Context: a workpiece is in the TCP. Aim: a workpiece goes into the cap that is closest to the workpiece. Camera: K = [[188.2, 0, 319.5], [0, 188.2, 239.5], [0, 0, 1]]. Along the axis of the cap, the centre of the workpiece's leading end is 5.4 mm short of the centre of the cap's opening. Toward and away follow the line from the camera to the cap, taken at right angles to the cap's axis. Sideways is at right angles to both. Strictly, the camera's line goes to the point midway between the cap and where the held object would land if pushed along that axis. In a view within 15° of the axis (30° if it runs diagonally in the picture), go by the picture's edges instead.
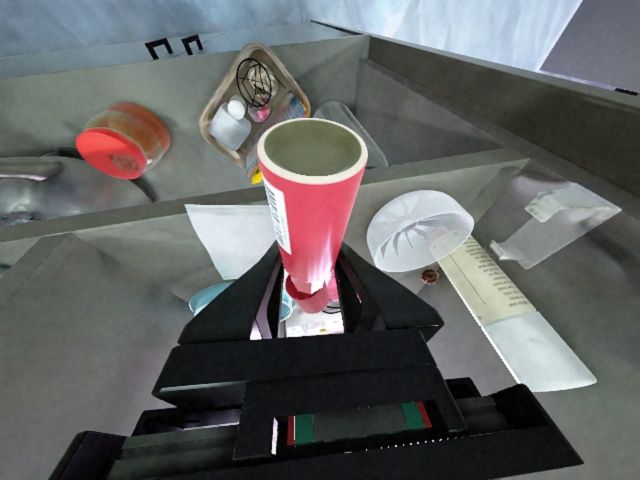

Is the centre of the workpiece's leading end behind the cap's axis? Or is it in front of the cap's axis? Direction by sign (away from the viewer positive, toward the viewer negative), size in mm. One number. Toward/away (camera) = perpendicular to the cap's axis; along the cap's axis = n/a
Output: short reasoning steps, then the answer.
Leading end at [308, 277], cap at [303, 280]
Gap along the axis ≈ 5.4 mm
Pushed straight in, it lands at [310, 280]
Its miss has a component of 2.8 px toward the viewer
Scale that way ≈ 1.0 px/mm
Offset = 2.8 / 1.0 = 2.8 mm
So: -2.8

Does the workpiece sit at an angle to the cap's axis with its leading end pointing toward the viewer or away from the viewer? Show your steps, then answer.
Leading end at [308, 277]
50 mm back along its center line: [309, 246]
If it were straight, that would be at [288, 239]
The difference has a component of 14.2 px toward the viewer
At about 1.19 px/mm, that's 14.2 / 1.19 = 11.9 mm
Its back end leans asin(11.9 / 50) = 14° that way, so its leading end points away from the viewer
So: Away

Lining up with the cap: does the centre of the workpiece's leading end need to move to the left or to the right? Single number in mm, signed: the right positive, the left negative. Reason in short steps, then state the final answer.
Leading end at [308, 277], cap at [303, 280]
Gap along the axis ≈ 5.4 mm
Pushed straight in, it lands at [310, 280]
Its miss has a component of 5.6 px to the right
Scale that way ≈ 1.18 px/mm
Offset = 5.6 / 1.18 = 4.7 mm
So: -4.7

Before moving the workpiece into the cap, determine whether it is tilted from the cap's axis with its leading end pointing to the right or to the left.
Left

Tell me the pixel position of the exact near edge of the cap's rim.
[312, 295]

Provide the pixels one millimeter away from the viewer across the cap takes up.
1.0

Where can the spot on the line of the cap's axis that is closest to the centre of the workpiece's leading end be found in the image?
[302, 277]
